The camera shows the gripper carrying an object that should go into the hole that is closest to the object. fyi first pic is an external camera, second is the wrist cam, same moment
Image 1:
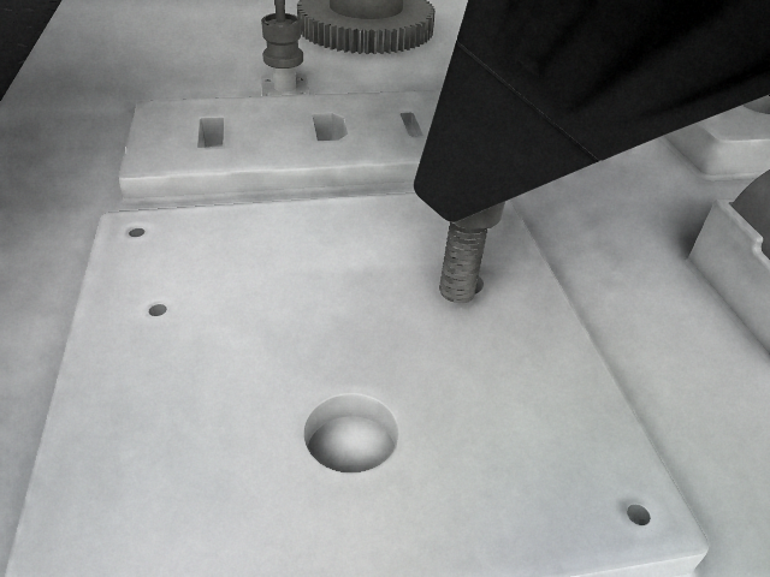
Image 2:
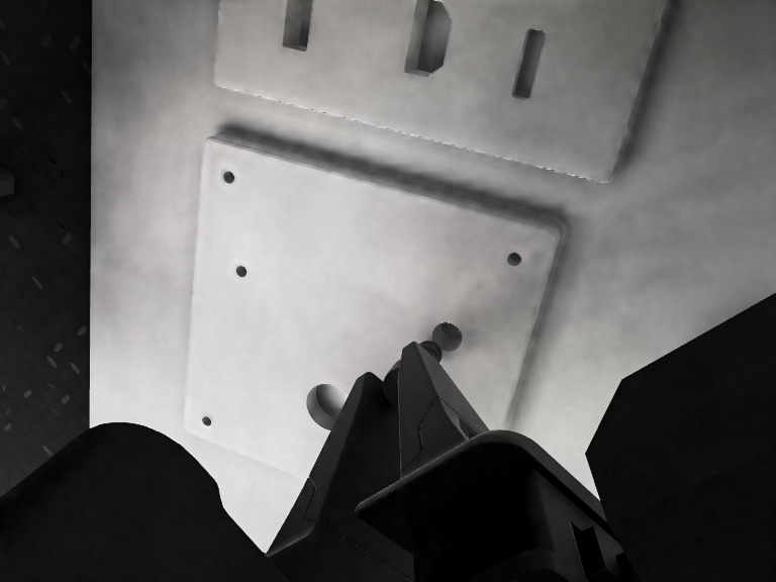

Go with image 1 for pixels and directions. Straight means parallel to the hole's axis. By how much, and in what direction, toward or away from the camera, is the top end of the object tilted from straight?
6° away from the camera
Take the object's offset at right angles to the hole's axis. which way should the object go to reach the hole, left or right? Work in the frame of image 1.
right
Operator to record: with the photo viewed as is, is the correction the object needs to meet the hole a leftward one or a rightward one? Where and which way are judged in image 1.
Rightward
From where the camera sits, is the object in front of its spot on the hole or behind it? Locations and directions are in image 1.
in front
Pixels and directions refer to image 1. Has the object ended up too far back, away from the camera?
No
